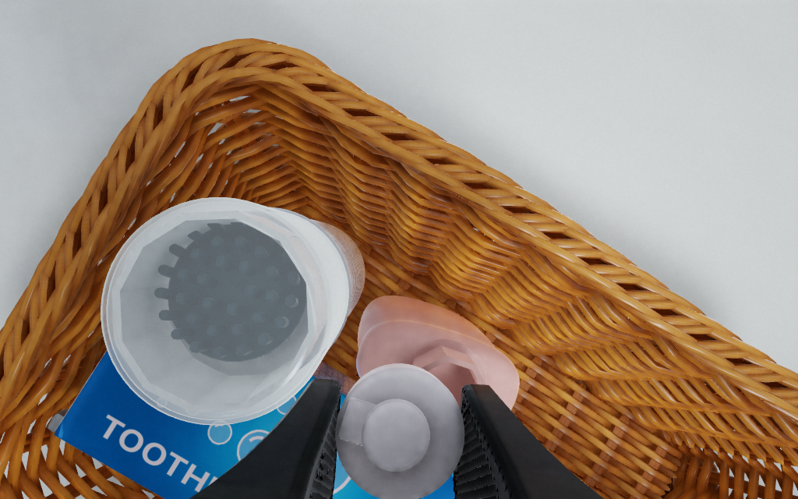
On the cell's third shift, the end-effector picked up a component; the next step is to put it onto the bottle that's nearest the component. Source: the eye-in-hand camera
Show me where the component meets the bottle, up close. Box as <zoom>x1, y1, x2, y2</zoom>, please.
<zoom>290, 179, 610, 499</zoom>
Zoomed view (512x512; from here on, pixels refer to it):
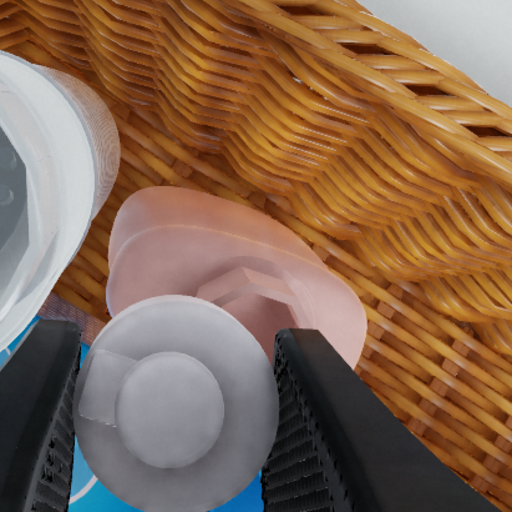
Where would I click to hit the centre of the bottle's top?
(254, 348)
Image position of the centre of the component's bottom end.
(173, 388)
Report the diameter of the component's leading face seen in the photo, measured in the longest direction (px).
192 px
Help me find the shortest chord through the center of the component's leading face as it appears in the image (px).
184 px
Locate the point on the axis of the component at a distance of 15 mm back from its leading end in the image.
(176, 409)
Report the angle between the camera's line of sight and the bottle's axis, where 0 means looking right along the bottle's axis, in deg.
17°
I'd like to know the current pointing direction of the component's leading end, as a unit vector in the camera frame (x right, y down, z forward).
[-0.03, 0.14, 0.99]
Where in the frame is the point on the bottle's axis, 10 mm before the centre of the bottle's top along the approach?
(263, 368)
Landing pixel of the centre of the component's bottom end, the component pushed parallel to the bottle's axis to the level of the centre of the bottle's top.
(170, 359)
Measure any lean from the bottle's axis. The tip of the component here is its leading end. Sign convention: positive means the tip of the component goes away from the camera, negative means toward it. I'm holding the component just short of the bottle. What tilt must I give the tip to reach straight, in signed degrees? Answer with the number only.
-8
